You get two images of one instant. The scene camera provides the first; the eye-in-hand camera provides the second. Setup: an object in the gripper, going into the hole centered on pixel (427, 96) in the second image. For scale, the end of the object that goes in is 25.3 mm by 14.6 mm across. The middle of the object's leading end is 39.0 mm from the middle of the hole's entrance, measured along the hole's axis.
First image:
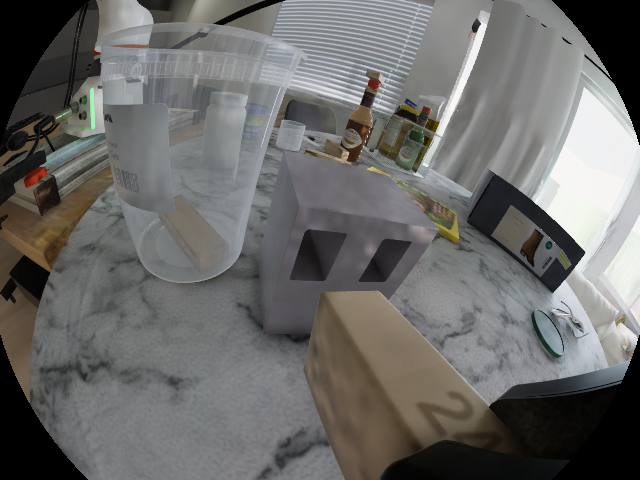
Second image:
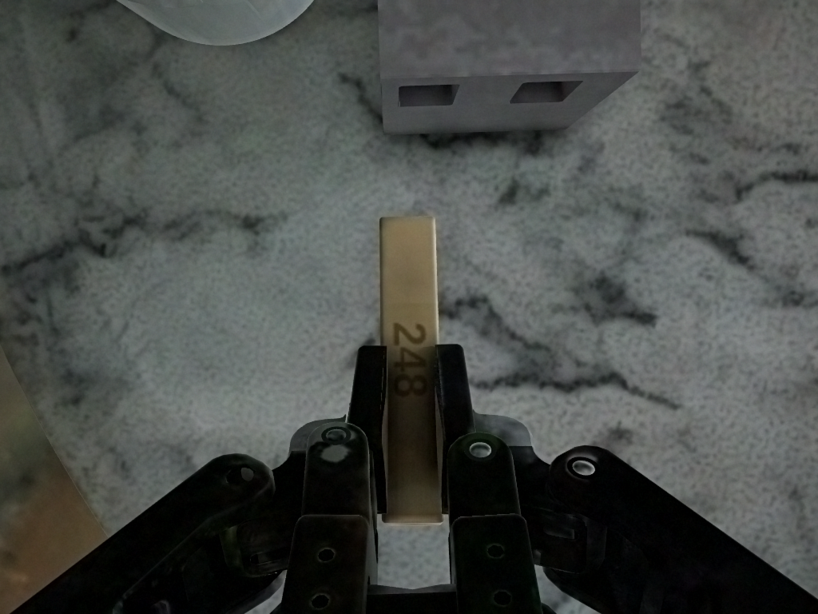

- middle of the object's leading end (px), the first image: (338, 333)
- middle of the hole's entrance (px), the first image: (316, 258)
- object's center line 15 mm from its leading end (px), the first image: (364, 382)
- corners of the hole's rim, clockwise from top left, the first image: (306, 228), (347, 233), (325, 281), (289, 279)
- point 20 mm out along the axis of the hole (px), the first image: (329, 299)
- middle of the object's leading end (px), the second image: (408, 234)
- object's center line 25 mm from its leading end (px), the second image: (408, 323)
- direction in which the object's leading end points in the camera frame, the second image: [-0.01, -0.96, 0.30]
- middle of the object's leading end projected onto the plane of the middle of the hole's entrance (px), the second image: (402, 87)
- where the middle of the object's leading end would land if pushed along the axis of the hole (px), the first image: (307, 231)
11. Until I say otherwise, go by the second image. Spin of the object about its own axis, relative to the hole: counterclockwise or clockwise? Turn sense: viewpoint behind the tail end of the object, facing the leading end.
counterclockwise
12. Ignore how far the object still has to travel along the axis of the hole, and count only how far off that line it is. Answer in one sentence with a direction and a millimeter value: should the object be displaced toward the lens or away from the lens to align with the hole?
It should be displaced 12.3 mm away from the lens.
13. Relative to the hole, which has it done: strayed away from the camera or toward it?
toward
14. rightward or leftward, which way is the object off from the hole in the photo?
leftward
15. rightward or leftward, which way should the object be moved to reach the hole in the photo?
rightward
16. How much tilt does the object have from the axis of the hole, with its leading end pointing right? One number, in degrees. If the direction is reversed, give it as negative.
1
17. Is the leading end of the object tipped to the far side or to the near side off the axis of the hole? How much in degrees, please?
20° to the far side
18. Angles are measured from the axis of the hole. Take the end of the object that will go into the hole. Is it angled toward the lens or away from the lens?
Away from the lens
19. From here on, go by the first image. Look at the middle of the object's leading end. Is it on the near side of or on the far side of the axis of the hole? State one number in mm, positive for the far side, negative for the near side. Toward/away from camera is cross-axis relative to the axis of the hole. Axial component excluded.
-14.0
